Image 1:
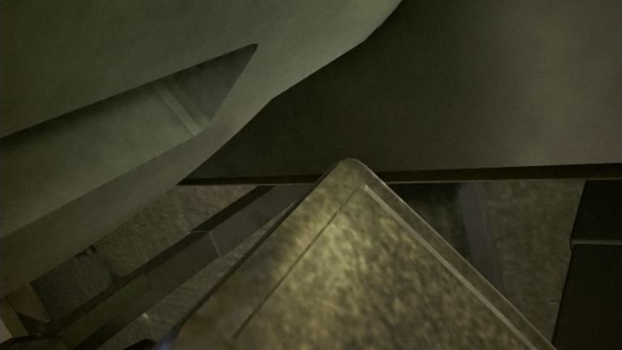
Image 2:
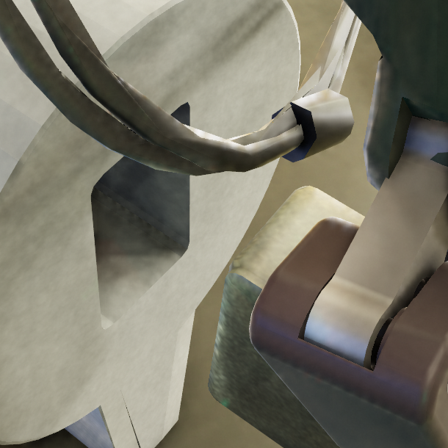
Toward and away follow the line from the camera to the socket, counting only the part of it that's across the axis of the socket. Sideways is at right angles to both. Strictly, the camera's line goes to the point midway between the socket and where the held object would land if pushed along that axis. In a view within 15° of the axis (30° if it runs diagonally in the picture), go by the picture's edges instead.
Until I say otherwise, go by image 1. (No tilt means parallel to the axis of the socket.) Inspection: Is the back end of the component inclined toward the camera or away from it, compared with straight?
The back end is inclined 2° toward the camera.
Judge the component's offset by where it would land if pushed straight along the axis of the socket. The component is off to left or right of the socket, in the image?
Right
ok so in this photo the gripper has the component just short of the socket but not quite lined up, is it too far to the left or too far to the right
too far to the right
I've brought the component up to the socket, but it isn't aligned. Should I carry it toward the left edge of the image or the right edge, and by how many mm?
The left edge, 3.4 mm
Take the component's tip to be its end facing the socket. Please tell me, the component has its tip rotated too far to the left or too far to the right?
Too far to the left.
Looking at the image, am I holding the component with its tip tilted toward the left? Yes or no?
Yes
